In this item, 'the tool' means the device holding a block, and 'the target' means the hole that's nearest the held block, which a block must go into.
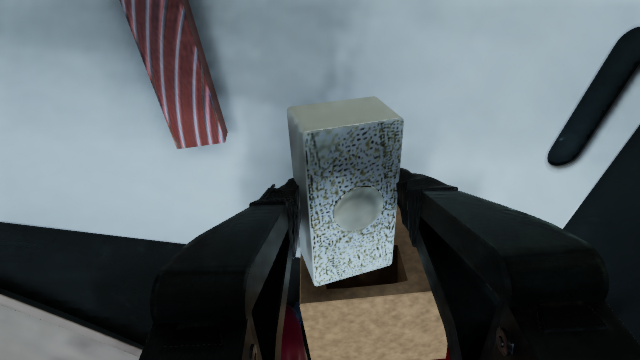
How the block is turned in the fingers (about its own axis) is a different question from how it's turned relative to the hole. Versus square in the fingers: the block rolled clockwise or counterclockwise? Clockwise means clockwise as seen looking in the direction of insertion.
counterclockwise
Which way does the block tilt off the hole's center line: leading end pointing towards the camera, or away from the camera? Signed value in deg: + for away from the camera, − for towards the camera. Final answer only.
1
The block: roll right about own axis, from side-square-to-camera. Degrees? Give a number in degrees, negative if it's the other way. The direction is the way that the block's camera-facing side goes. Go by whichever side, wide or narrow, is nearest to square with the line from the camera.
20
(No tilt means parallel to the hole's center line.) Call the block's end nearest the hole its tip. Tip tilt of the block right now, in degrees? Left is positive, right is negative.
+4°
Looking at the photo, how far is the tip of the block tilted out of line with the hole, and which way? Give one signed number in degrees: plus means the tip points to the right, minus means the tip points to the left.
-4°
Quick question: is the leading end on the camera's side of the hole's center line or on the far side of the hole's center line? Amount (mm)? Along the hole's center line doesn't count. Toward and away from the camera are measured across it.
far side, 0.7 mm
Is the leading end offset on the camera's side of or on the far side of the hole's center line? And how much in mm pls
far side, 0.7 mm
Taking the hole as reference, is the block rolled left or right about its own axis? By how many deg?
right, 16°
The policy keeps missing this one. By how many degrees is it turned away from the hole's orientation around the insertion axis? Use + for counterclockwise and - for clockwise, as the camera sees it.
16°
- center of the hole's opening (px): (362, 266)
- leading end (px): (345, 259)
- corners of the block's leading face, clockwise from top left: (300, 253), (371, 234), (392, 265), (314, 287)
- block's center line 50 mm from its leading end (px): (343, 165)
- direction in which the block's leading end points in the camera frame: [0.05, 0.82, 0.56]
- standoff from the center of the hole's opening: 4.6 mm
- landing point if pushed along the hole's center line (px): (346, 266)
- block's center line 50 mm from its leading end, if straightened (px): (335, 165)
